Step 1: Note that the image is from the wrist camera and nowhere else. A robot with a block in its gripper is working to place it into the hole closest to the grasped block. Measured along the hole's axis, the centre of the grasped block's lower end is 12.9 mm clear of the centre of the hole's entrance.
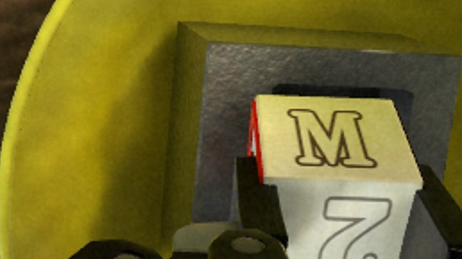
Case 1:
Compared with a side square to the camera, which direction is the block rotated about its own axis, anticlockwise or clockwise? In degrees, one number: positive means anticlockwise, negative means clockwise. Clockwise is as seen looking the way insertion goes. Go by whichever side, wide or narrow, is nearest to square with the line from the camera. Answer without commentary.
-17

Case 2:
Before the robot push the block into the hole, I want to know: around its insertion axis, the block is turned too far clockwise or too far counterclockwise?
Too far counterclockwise

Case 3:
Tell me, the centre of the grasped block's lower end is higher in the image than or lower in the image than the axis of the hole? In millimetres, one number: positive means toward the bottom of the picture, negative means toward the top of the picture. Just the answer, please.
-5.6

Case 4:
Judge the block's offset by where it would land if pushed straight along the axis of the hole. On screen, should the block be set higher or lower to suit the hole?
lower

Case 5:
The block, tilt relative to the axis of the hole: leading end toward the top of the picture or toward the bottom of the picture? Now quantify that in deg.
up, 17 degrees

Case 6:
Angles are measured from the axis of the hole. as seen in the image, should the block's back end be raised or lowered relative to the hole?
it should be raised.
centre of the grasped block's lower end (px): (315, 151)
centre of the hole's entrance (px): (335, 156)
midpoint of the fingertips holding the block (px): (324, 205)
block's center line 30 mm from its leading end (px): (334, 236)
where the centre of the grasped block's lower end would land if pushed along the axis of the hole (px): (296, 136)
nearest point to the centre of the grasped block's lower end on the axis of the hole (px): (356, 172)
